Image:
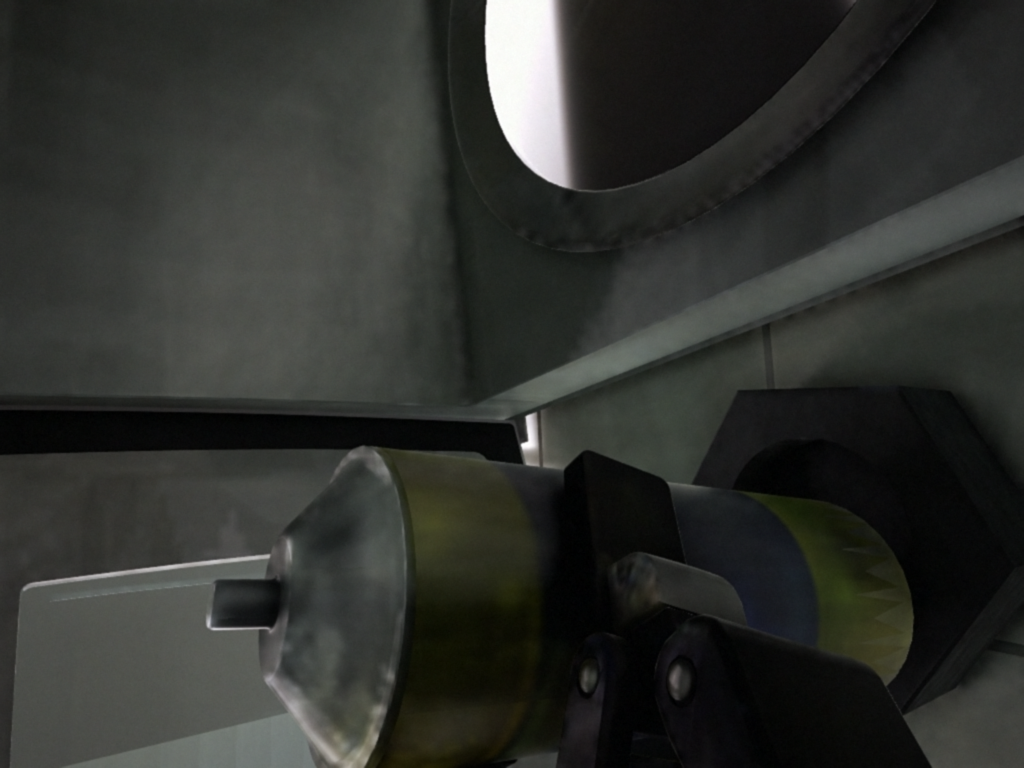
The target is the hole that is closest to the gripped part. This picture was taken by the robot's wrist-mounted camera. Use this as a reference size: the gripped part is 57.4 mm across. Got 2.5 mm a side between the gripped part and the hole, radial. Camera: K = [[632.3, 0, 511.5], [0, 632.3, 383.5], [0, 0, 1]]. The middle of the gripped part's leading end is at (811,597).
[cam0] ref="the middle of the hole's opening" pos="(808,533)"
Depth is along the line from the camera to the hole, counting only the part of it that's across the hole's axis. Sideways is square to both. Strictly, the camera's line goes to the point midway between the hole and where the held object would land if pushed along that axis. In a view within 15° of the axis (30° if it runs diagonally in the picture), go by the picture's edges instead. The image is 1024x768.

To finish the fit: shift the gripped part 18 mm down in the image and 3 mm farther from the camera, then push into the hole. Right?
Not yet. That move goes the wrong way. Swing the gripped part's rear end 7° down in the image, pivoting on its leading end. Move the gripped part 18 mm up in the image and 3 mm farther from the camera. Then slide it straight in.

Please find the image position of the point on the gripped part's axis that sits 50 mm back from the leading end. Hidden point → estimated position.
(695,598)

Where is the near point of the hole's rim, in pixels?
(904,510)

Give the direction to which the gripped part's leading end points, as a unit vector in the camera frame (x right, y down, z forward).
[0.84, 0.17, 0.51]

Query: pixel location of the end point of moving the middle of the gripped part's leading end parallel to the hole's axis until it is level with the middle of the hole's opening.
(838,590)

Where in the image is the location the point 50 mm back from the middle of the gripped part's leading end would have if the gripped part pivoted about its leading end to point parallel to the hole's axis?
(702,624)
